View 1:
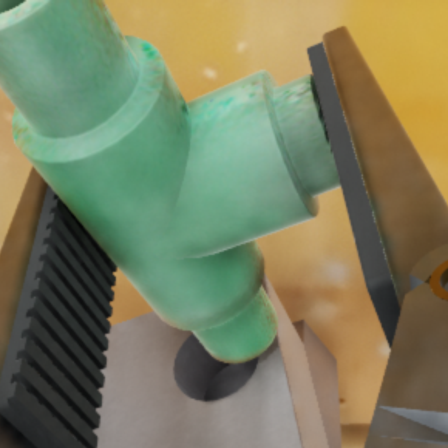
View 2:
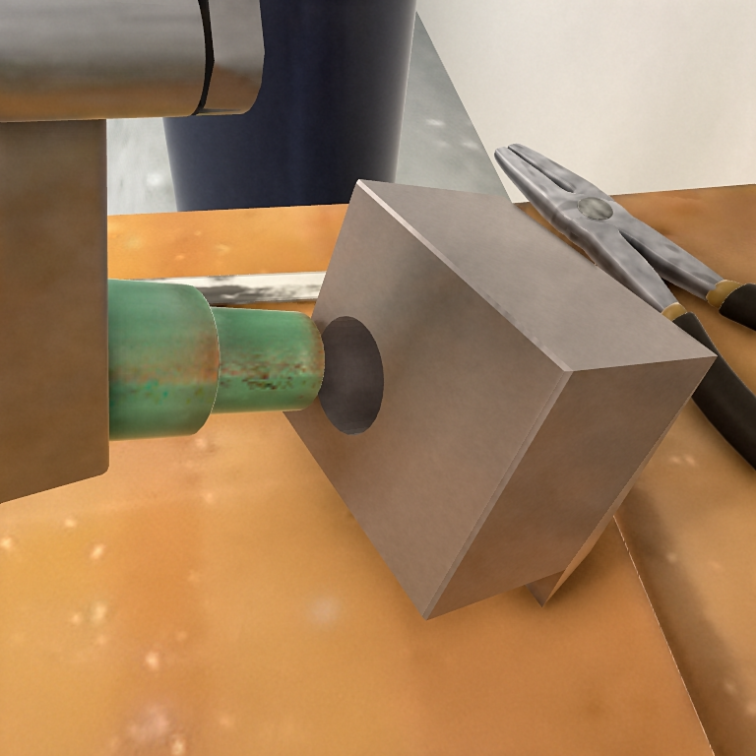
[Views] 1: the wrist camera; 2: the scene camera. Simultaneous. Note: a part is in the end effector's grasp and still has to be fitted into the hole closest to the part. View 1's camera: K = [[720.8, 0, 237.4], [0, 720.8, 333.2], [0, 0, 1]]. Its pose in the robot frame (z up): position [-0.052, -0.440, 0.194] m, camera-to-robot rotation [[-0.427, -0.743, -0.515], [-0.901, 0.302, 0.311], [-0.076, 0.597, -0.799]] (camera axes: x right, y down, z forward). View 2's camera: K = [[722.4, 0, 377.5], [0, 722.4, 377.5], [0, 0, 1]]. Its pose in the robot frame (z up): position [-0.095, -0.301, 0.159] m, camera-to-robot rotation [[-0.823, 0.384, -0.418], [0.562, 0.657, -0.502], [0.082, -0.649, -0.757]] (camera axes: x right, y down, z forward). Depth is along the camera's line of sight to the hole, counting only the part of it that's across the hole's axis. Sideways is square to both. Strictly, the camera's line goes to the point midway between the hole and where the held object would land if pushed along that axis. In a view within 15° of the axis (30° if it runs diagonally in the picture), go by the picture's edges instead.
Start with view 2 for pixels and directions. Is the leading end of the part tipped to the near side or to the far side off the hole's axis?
far side

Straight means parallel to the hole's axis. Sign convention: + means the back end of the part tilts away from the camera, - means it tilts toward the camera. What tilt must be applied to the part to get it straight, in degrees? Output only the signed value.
+2

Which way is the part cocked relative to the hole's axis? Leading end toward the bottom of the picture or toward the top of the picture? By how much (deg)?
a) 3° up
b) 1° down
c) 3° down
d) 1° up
c

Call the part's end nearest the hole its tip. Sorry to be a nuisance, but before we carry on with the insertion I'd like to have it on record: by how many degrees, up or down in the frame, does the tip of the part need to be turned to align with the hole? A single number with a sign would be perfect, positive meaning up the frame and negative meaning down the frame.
+3°

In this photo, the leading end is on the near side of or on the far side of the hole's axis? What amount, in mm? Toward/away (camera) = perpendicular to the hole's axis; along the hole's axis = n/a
far side, 9 mm

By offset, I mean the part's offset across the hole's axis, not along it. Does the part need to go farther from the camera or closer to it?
Closer to the camera, by 9 mm.

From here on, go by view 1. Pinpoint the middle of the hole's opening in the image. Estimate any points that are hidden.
(215, 360)

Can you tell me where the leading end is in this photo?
(240, 328)

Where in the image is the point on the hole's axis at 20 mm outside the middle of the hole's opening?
(184, 318)

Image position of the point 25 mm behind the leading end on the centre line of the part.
(204, 275)

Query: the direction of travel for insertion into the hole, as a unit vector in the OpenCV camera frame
[0.34, 0.51, 0.79]

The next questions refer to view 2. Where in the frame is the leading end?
(298, 361)

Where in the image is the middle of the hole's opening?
(347, 375)

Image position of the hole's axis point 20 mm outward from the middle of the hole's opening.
(256, 383)

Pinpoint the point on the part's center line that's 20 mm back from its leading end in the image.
(207, 361)

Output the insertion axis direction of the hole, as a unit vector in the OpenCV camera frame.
[0.79, -0.07, 0.61]

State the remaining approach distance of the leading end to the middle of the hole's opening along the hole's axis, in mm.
5 mm

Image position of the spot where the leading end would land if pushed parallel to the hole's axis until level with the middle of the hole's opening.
(320, 359)

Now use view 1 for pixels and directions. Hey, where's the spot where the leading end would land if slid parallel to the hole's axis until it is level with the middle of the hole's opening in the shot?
(247, 339)
